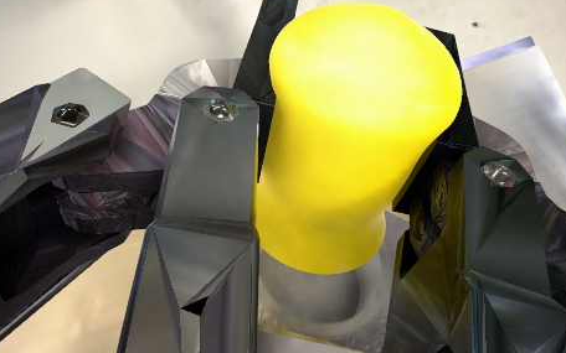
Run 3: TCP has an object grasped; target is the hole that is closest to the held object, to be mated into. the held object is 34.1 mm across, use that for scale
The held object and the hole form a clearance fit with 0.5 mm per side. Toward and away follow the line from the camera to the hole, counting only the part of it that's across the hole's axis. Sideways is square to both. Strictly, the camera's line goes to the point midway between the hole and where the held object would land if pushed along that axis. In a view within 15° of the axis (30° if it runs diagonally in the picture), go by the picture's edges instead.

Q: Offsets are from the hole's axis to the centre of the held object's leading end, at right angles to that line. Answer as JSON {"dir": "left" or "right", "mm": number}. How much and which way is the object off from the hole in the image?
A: {"dir": "left", "mm": 6.5}
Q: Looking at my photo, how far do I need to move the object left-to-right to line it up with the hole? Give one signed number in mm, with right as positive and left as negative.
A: +6.5 mm
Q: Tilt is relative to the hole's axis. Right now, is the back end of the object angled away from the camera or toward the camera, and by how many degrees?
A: Away from the camera, 9 degrees
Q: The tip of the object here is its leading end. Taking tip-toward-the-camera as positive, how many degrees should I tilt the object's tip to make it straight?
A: -9 degrees
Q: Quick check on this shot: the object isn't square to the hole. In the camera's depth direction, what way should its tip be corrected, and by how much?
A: Away from the camera, 9°
